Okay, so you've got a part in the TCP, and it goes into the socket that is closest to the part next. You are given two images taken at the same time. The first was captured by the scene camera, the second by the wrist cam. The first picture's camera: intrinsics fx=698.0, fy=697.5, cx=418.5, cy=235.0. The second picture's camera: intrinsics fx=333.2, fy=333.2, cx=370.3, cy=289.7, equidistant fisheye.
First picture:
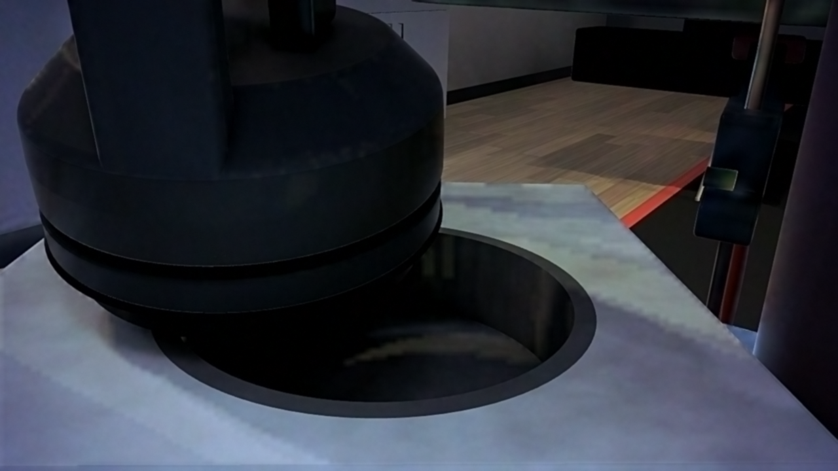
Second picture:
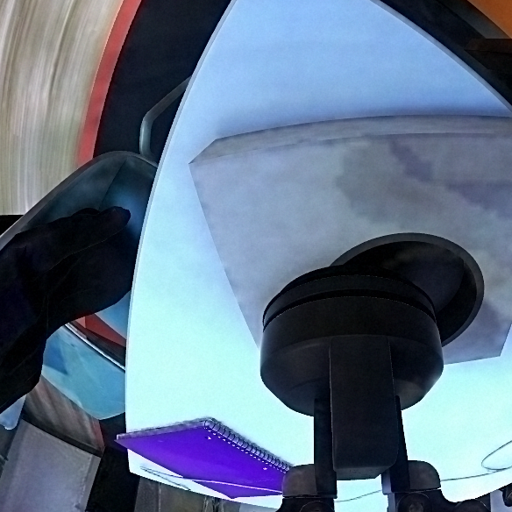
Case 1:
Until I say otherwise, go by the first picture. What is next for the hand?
Tilt the part's tail end 11° away from the camera, pivoting on its leading end. Move the part 25 mm right and 11 mm toward the camera. Then push it straight in.
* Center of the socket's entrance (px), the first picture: (377, 292)
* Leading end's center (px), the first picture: (256, 233)
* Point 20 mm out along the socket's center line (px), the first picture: (379, 199)
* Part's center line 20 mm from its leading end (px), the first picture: (248, 146)
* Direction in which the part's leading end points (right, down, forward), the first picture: [-0.03, 0.85, 0.52]
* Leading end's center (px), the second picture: (348, 314)
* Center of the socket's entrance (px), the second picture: (400, 308)
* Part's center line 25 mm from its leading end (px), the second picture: (351, 363)
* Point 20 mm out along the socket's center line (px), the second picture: (407, 338)
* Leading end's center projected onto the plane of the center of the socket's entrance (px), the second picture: (348, 301)
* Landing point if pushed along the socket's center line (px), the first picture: (258, 274)
